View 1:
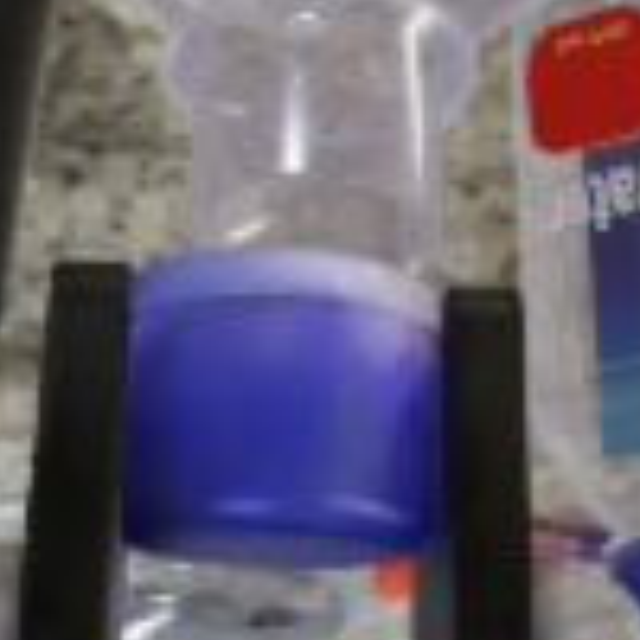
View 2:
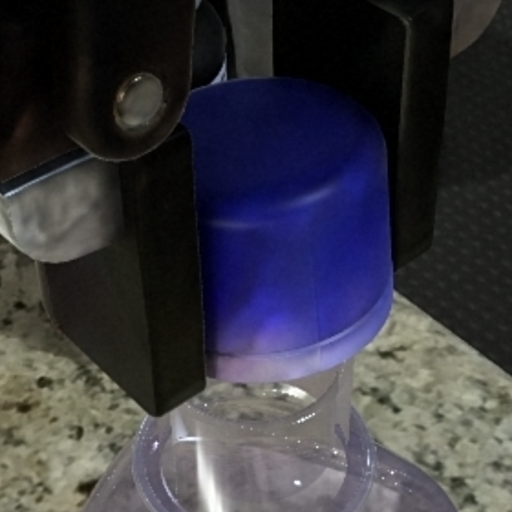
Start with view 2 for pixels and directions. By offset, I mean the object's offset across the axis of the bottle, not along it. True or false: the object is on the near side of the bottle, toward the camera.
False

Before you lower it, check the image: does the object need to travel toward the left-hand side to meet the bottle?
Yes

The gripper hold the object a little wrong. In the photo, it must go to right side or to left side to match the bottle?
Left side

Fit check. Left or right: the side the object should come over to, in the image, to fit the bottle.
Left

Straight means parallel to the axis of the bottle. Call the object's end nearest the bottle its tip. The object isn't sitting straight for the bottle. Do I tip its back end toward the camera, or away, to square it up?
Toward

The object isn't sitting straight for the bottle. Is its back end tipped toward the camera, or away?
Away

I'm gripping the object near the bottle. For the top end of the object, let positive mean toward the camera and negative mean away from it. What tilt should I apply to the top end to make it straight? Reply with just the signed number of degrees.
4

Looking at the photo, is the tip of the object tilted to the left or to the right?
To the right.

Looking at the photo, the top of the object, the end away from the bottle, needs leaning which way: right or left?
right
